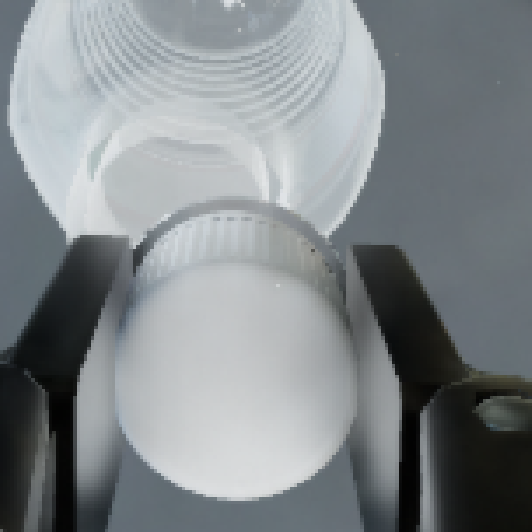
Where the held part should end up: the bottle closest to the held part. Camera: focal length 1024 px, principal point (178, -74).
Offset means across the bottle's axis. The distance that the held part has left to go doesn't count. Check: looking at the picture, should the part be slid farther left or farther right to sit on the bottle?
Farther left
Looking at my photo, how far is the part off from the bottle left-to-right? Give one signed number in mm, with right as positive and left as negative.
+8 mm
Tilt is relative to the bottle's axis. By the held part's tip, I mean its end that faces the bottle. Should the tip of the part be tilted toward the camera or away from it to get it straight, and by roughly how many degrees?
Toward the camera, 4°
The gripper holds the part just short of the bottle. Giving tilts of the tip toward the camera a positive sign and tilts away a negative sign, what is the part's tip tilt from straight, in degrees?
-4°
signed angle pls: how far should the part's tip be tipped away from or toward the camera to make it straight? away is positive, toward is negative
-4°
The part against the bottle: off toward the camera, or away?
away
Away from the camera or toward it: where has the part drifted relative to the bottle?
Away from it
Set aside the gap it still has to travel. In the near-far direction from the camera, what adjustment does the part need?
Move it nearer the camera.
